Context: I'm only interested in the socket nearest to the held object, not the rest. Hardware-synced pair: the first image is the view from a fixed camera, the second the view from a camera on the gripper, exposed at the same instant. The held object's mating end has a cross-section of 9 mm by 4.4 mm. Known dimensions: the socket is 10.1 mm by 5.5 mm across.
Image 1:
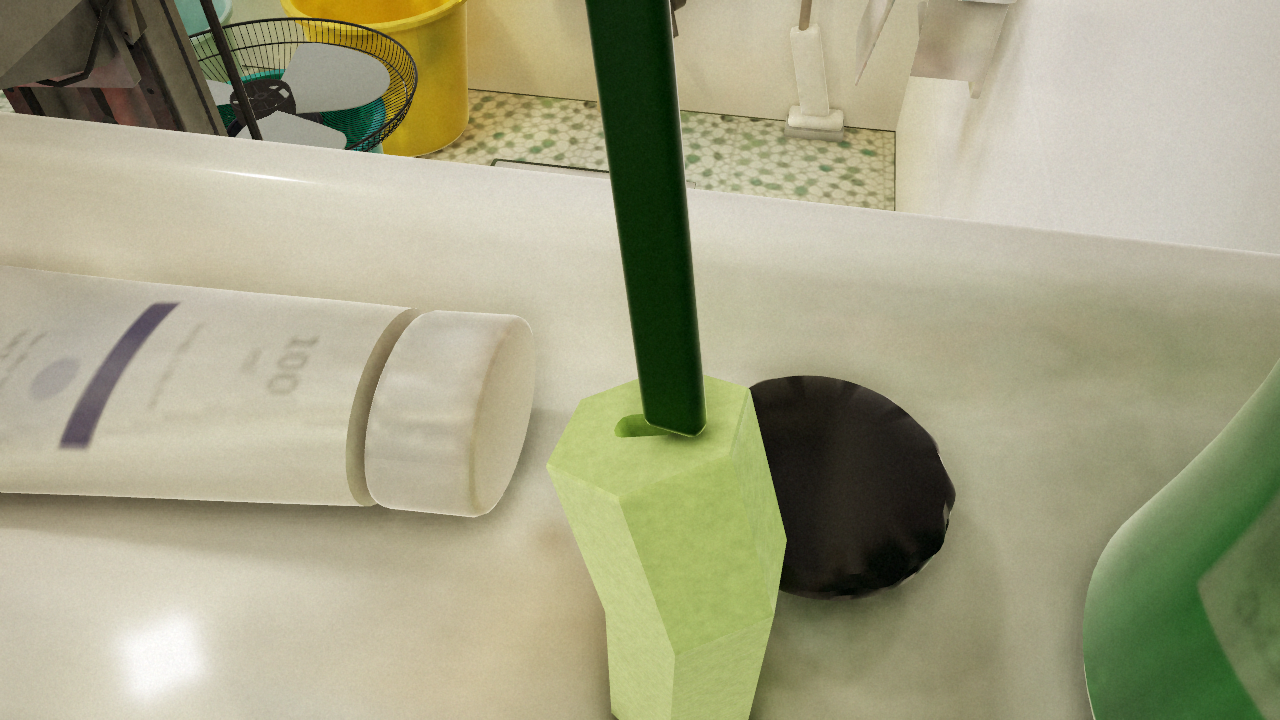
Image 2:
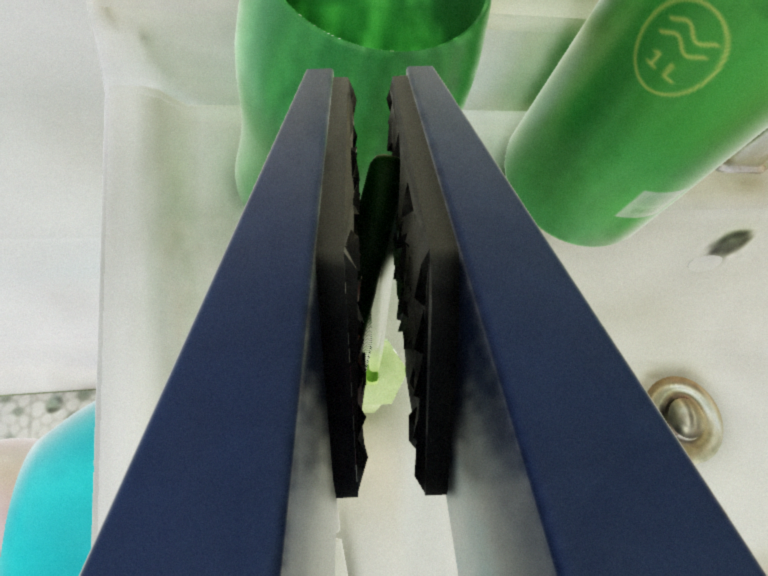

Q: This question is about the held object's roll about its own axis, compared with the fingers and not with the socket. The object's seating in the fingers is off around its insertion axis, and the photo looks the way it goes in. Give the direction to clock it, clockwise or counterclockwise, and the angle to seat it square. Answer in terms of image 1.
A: counterclockwise, 16°

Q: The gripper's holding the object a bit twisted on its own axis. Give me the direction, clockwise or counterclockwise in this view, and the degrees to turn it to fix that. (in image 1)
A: Counterclockwise, 16°

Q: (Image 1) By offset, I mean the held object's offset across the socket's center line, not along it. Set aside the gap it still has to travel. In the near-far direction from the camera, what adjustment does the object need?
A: Move it farther from the camera.

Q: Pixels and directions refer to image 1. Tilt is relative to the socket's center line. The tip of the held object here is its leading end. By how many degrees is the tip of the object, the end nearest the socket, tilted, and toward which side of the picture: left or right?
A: 8° to the left

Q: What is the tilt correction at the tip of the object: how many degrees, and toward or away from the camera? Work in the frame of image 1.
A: 5° toward the camera

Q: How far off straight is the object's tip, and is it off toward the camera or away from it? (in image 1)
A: 5°, away from the camera

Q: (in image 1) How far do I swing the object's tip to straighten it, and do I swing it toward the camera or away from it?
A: 5°, toward the camera

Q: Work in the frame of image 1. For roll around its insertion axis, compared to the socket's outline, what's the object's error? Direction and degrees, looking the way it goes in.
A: Clockwise 17°

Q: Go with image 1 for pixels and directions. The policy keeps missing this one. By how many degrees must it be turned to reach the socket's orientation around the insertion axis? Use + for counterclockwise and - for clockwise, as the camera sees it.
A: 17°

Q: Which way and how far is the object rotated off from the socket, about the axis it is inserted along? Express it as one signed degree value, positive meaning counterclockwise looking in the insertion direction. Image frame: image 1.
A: -17°

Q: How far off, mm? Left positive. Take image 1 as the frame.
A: -4 mm

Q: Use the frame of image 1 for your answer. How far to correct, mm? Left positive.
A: 4 mm
